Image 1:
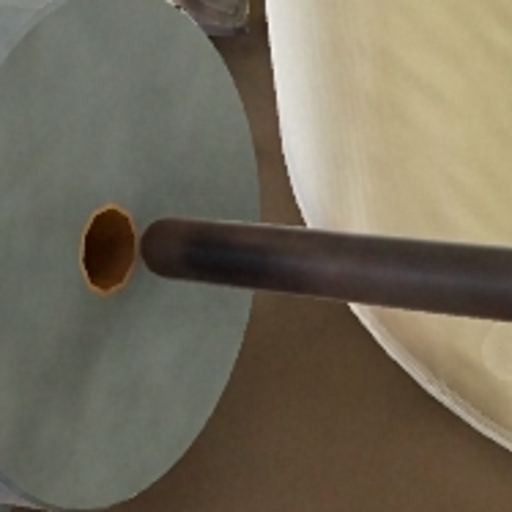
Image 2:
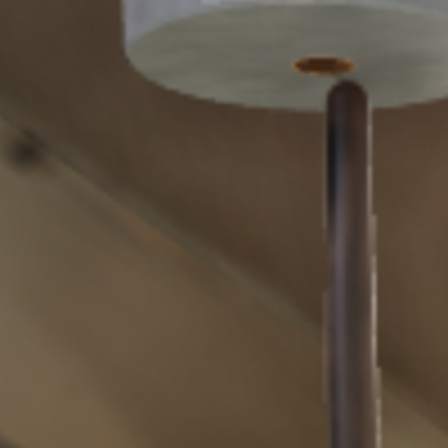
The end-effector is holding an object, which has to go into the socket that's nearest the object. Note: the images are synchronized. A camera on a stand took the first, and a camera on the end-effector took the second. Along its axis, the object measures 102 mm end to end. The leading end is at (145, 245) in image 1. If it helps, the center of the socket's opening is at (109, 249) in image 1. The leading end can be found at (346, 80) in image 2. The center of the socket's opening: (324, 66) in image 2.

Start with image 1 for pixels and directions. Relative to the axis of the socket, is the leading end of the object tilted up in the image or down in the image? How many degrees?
Down, 1 deg

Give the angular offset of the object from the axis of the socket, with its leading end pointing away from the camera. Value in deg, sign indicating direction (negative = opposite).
1

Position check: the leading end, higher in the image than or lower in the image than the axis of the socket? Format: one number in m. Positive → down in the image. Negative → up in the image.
-0.0006

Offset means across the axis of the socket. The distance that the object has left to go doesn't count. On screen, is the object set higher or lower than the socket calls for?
higher

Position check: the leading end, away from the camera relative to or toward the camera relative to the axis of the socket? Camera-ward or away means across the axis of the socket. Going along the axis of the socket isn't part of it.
Away

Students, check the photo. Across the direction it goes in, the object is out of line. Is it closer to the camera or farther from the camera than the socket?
Farther
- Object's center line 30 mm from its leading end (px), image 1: (466, 276)
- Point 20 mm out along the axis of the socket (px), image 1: (320, 273)
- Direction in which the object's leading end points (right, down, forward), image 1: [-0.78, -0.07, 0.62]
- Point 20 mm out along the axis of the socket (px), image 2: (331, 243)
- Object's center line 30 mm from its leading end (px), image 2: (357, 341)
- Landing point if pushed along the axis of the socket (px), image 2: (346, 72)
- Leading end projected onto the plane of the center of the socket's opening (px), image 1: (135, 244)
